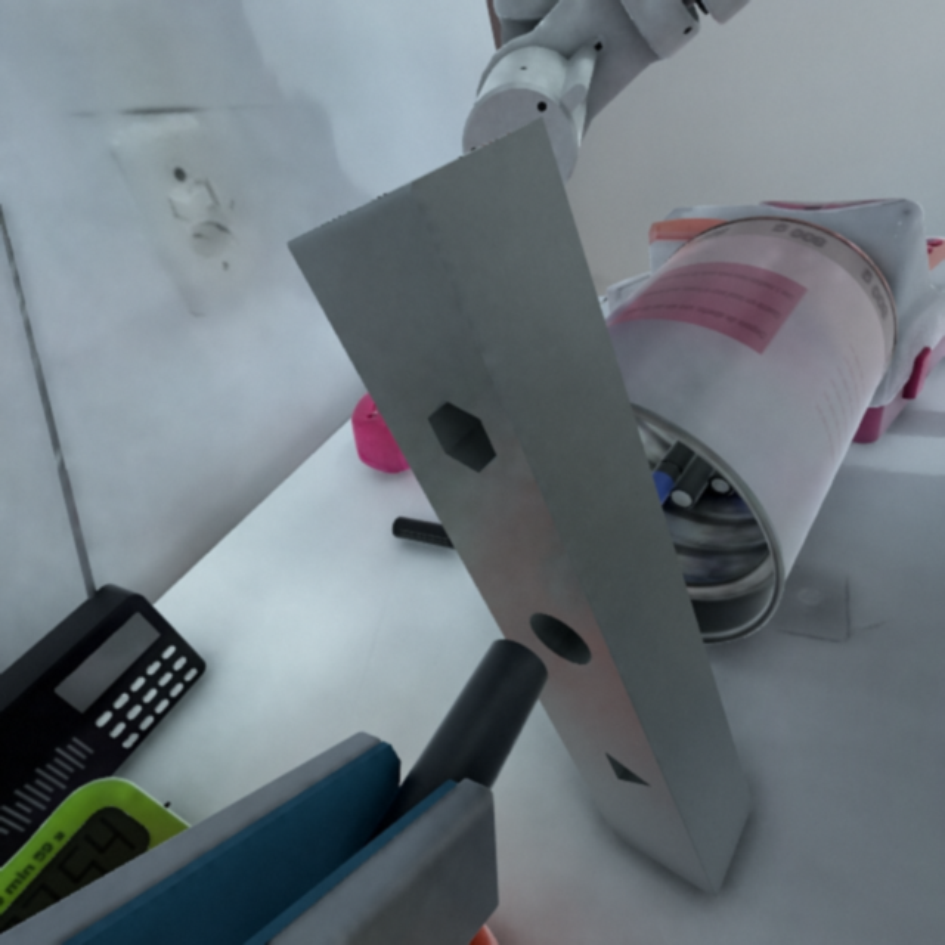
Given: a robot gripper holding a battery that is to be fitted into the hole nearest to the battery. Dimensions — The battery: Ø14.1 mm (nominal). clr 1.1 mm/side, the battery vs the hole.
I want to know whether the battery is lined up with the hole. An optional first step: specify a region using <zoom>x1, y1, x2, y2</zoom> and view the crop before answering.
<zoom>310, 530, 660, 880</zoom>
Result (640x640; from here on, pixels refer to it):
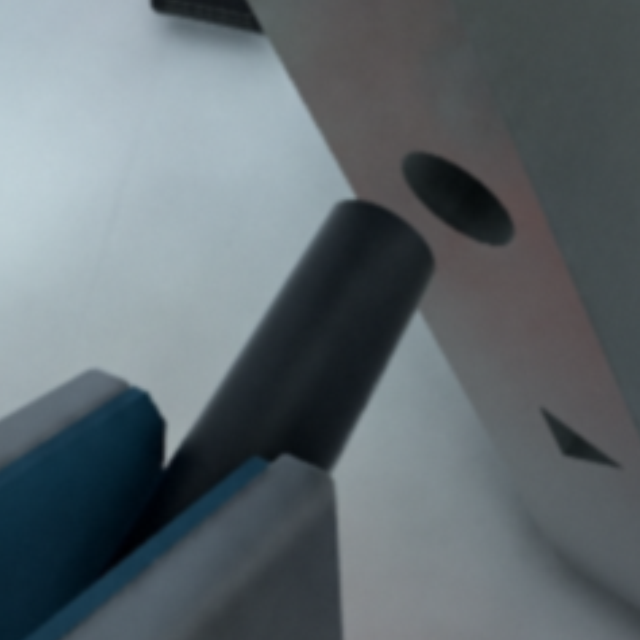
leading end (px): (388, 230)
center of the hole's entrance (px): (456, 199)
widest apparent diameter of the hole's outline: 136 px
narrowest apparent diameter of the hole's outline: 54 px
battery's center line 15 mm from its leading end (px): (325, 338)
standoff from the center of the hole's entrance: 10.4 mm
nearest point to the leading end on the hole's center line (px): (410, 264)
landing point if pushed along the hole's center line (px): (435, 164)
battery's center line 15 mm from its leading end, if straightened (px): (312, 334)
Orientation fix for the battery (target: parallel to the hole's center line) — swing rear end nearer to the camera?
no
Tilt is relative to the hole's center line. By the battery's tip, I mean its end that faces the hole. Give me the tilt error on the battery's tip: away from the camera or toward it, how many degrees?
Away from the camera, 8°
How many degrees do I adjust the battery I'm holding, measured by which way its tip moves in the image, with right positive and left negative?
5°
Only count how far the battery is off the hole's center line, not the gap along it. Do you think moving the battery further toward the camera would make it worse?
Yes
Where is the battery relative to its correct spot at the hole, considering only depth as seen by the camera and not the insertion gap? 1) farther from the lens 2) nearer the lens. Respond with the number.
2
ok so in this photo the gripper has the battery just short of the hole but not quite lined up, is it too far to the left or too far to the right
too far to the left
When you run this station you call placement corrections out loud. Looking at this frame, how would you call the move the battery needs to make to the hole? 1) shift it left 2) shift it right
2
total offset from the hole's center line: 6.1 mm
